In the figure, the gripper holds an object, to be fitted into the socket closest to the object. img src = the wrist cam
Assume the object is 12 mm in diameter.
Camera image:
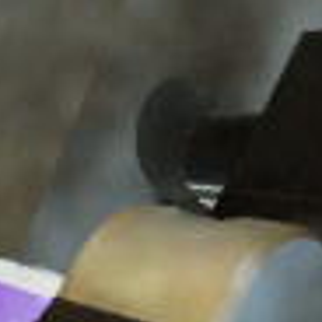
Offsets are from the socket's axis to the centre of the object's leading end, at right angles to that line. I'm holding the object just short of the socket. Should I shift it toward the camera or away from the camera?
I should shift it away from the camera.
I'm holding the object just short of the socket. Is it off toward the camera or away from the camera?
It's off toward the camera.
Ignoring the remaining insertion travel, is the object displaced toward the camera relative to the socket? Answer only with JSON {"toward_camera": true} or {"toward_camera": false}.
{"toward_camera": true}
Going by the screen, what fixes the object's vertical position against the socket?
Bring it higher
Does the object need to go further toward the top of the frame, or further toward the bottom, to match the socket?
Further toward the top
